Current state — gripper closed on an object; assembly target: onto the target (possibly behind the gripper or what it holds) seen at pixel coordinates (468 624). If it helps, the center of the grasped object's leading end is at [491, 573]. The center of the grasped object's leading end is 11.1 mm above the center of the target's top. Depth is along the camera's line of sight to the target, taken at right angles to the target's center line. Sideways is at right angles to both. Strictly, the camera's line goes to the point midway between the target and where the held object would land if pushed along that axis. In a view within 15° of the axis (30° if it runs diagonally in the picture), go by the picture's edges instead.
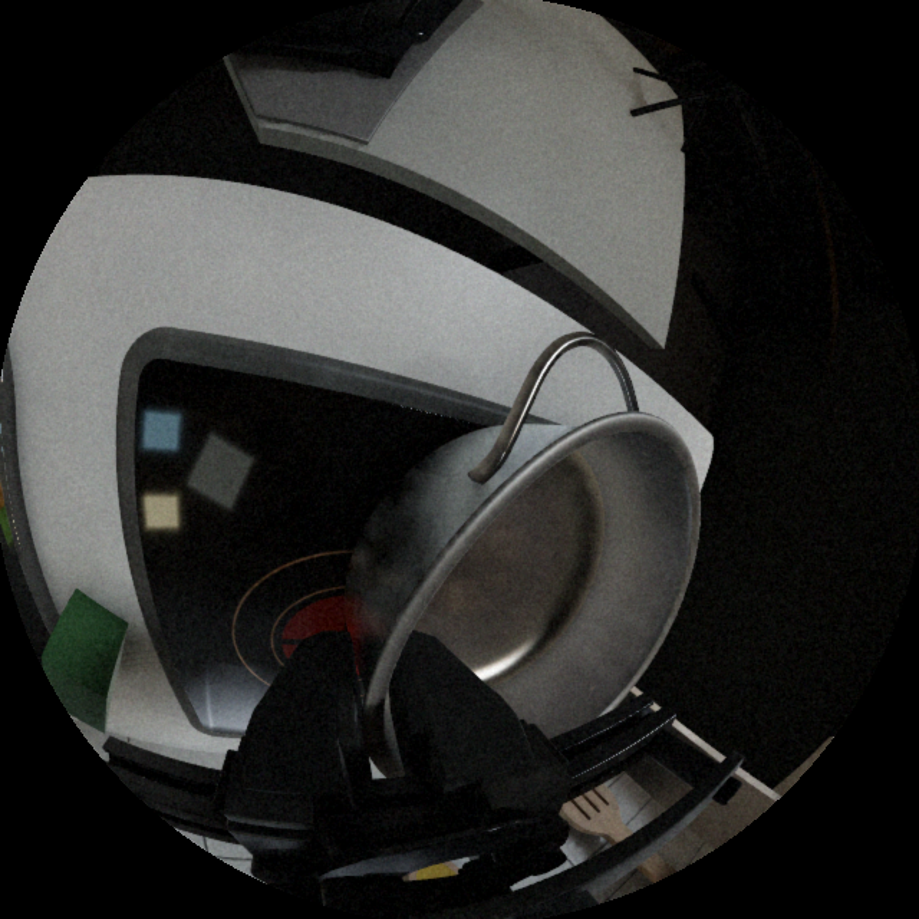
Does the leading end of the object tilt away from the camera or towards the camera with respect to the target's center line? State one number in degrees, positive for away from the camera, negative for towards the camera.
8
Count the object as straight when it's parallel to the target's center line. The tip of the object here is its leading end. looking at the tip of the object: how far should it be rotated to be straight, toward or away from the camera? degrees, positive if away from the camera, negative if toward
-8°
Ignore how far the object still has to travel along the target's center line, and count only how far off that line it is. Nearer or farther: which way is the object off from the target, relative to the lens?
Nearer
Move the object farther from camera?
Yes
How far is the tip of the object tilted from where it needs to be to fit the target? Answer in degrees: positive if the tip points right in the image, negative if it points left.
-5°
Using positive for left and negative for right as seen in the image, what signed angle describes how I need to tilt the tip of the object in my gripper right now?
-5°
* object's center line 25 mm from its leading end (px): [534, 605]
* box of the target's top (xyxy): [142, 350, 665, 732]
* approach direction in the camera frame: [-0.46, -0.31, 0.83]
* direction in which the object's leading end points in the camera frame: [-0.47, -0.15, 0.87]
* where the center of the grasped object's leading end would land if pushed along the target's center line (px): [476, 557]
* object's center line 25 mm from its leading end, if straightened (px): [531, 615]
